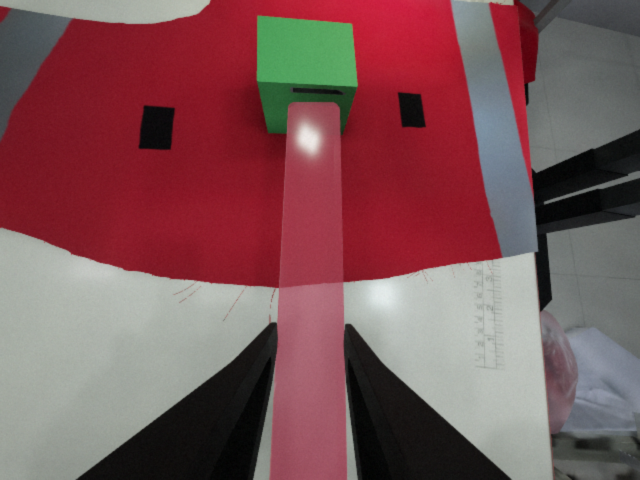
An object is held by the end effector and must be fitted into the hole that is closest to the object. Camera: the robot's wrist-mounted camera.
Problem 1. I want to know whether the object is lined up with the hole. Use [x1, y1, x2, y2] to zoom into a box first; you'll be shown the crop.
[140, 70, 440, 370]
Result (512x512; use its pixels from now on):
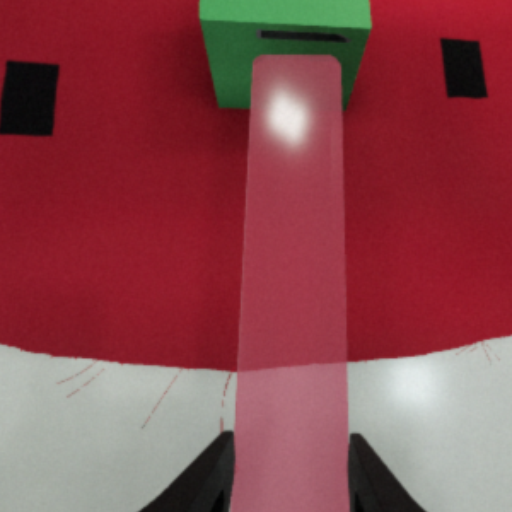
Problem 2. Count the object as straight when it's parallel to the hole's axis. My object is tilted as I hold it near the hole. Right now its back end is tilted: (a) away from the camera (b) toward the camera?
b
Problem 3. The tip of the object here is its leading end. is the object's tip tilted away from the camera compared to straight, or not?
yes
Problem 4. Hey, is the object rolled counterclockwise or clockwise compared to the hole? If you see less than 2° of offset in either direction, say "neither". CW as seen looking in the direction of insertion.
Counterclockwise
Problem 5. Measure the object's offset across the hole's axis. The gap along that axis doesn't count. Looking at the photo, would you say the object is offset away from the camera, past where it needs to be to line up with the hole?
No
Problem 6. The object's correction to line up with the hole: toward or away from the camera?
Away
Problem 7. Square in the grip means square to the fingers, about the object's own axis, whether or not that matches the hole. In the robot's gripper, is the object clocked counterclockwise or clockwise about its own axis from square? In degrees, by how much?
Counterclockwise, 1°
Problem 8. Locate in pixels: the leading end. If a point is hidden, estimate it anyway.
[297, 57]
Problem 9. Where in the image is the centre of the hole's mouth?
[304, 36]
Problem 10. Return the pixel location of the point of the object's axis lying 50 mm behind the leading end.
[295, 170]
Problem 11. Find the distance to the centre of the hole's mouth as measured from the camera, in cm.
17.9 cm
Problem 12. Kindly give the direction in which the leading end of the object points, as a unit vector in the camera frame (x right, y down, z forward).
[0.01, -0.97, 0.23]
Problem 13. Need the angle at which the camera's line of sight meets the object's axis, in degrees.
43°
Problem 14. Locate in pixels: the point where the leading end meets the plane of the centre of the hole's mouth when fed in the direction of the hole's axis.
[296, 27]
